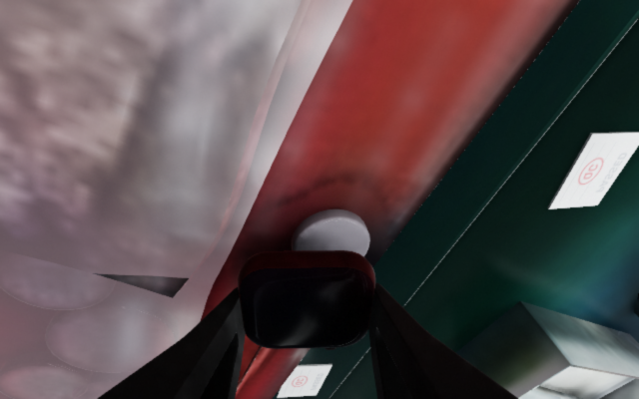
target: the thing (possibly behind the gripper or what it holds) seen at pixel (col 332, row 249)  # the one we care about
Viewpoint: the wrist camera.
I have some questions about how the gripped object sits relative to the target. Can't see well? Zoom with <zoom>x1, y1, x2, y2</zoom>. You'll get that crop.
<zoom>210, 150, 420, 360</zoom>
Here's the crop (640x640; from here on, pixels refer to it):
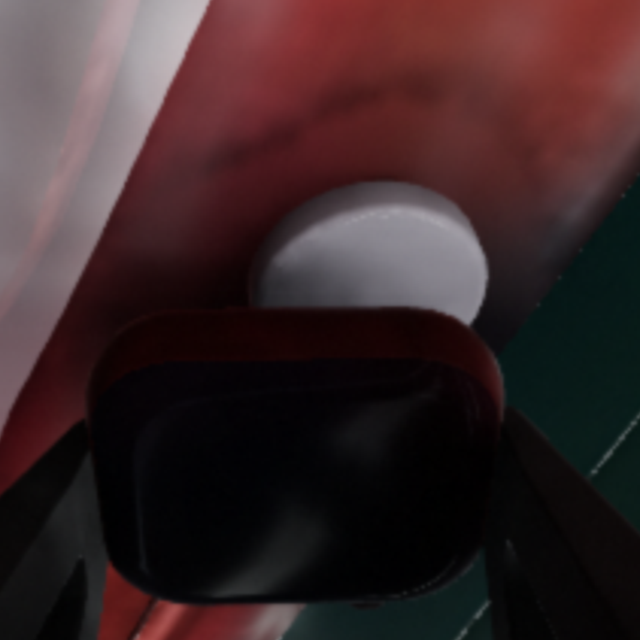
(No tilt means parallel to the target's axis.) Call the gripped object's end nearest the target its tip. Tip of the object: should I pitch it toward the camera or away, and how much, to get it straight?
Toward, 6.5°
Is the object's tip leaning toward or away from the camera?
It's leaning away from the camera.
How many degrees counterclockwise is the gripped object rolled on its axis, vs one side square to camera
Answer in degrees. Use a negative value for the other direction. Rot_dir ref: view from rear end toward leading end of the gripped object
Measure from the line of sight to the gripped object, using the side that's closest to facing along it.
-0.4
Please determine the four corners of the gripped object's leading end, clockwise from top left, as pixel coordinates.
(106, 299), (482, 296), (454, 521), (134, 526)
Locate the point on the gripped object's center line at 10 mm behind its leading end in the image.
(296, 490)
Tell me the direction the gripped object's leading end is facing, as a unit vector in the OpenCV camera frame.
[-0.04, -0.52, 0.86]
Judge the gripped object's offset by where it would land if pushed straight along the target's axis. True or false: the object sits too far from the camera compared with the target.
True
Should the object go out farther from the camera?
No
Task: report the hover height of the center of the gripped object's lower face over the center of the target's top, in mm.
12.2
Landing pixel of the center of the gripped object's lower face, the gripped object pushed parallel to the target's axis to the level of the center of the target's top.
(281, 342)
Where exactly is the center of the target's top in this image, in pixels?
(373, 302)
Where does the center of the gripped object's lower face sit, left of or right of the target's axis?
left
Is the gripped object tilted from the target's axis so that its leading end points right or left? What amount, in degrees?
7.1 degrees right
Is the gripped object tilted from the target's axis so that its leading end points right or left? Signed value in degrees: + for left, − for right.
-7.1
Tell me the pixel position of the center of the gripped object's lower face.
(295, 420)
